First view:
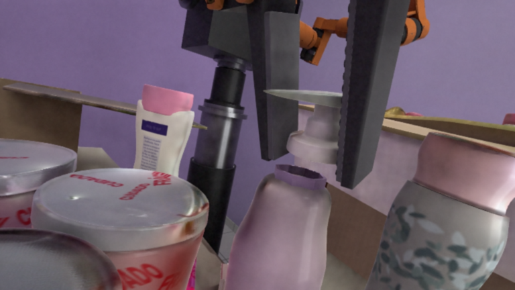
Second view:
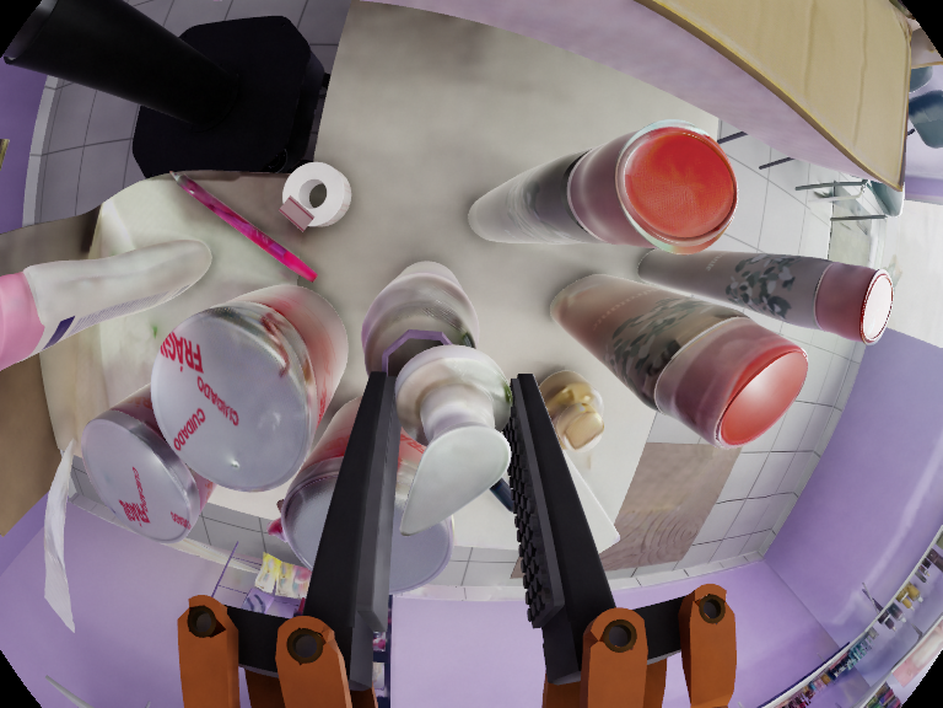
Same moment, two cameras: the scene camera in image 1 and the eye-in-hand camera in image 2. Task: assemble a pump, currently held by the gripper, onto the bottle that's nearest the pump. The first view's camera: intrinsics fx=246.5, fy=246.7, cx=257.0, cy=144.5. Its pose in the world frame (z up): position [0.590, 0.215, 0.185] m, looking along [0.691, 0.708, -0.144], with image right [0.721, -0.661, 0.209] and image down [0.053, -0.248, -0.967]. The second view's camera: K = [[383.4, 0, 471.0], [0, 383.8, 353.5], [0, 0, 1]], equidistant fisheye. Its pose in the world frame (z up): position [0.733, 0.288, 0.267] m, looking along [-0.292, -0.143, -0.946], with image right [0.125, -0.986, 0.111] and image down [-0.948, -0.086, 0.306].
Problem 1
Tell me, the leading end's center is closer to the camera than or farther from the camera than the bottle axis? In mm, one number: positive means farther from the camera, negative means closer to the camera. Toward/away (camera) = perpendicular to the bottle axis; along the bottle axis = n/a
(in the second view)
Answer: 2
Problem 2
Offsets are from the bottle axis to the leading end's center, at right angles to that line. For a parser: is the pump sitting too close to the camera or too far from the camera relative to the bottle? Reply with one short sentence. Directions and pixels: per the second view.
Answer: It is too far from the camera.
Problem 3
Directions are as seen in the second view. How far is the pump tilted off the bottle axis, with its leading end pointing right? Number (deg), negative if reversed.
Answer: 0
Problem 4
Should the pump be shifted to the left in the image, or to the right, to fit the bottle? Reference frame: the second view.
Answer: It should be shifted to the left.
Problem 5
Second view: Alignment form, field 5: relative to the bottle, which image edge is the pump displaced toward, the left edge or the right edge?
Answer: Right edge
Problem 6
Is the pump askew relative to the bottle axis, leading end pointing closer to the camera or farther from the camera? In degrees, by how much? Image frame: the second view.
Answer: Closer, 11°
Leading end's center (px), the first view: [318, 153]
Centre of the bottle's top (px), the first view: [300, 171]
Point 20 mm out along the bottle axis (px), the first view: [310, 132]
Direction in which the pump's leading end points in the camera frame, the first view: [-0.09, 0.95, 0.29]
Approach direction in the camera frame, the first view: [-0.21, 0.97, 0.14]
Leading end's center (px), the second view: [450, 393]
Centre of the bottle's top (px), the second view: [421, 373]
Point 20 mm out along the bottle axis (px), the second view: [421, 401]
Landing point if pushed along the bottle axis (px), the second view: [448, 378]
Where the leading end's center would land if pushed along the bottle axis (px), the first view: [312, 176]
